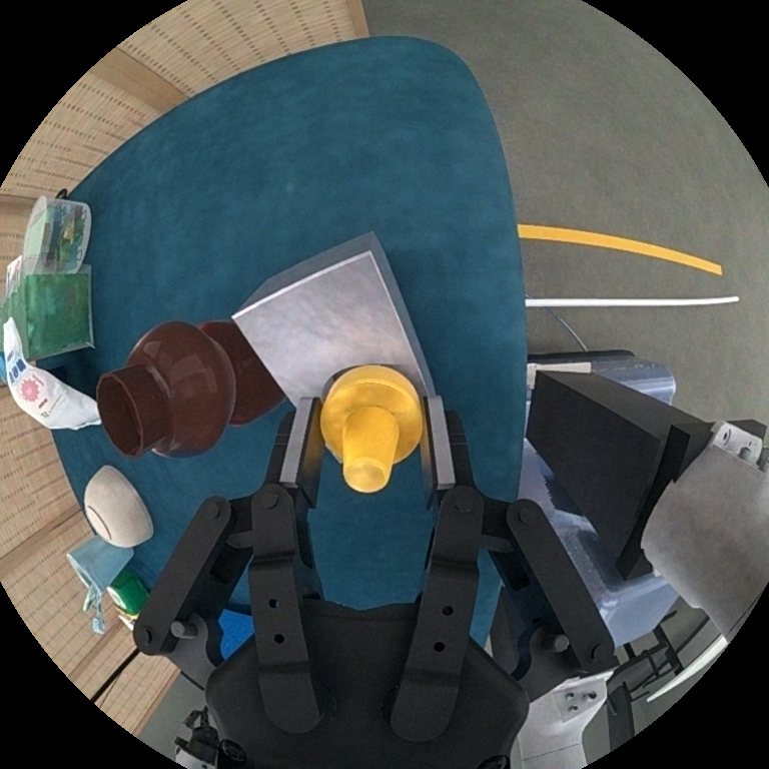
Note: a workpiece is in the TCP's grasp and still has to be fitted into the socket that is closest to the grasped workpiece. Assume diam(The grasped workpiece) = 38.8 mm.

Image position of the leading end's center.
(373, 407)
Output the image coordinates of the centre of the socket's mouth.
(364, 401)
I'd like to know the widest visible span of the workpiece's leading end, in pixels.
91 px
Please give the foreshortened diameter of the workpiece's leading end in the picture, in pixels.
81 px
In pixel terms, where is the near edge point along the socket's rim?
(365, 365)
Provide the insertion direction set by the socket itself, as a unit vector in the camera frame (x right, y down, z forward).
[-0.02, -0.62, 0.79]
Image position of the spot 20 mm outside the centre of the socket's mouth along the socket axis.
(363, 434)
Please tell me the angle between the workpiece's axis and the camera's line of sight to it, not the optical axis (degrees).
28 degrees
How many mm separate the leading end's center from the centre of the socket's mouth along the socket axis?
8.0 mm
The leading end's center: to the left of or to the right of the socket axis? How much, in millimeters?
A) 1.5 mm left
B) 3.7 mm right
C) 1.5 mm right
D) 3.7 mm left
B
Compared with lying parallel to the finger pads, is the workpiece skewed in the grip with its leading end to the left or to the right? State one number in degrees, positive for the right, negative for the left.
0
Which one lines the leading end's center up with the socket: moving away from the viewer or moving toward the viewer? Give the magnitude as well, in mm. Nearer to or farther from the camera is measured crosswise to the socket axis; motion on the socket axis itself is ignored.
Away, 3.9 mm
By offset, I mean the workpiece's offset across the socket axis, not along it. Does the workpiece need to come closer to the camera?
No.
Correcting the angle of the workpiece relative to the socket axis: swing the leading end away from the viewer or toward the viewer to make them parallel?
Toward
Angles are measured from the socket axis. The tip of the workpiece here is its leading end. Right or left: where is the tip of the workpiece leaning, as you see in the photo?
right
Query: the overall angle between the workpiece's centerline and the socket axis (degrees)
15 degrees
